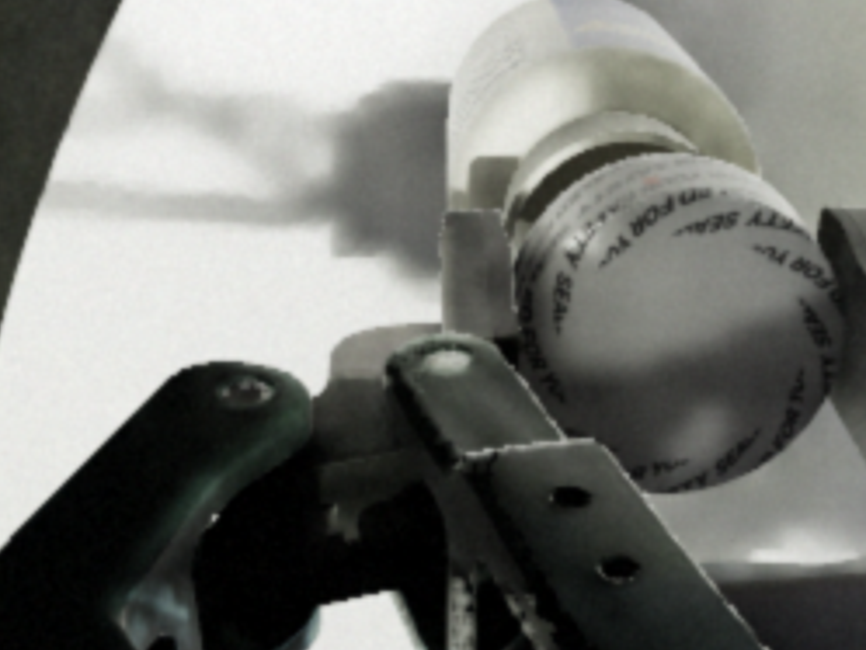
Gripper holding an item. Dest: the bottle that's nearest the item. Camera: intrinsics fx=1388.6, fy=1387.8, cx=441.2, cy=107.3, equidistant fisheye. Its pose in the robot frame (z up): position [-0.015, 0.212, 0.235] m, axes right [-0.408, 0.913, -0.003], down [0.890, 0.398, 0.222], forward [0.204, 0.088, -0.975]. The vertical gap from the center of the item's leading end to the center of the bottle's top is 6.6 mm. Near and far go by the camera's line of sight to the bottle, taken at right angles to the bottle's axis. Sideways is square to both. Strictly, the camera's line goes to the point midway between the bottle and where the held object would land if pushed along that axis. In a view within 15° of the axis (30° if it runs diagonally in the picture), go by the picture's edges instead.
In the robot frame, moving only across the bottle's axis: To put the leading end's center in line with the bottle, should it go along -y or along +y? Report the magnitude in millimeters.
-y, 4.3 mm
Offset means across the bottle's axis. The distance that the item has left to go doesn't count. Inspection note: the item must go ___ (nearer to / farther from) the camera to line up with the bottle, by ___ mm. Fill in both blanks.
Nearer to, 3.9 mm
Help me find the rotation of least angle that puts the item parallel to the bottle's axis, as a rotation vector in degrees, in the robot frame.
[3, -3, 0]
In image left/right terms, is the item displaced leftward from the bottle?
No
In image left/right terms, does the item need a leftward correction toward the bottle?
Yes
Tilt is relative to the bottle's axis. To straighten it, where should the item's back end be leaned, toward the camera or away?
It should be leaned toward the camera.
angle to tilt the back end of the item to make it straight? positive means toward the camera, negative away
+4°
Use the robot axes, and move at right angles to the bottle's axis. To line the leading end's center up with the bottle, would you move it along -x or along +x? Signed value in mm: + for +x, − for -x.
-1.1
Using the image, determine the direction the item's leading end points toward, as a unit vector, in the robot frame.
[-0.05, -0.05, -1.00]
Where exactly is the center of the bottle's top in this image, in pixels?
(625, 253)
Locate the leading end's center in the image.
(657, 290)
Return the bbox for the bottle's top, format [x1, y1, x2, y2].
[499, 131, 748, 369]
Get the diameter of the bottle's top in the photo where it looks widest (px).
251 px
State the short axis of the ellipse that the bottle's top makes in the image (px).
234 px
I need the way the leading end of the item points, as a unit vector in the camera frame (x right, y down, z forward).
[-0.02, -0.29, 0.96]
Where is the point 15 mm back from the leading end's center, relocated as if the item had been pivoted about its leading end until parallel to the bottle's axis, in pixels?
(676, 334)
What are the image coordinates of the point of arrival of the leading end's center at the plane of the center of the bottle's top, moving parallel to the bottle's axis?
(650, 273)
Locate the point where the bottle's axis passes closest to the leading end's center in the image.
(631, 270)
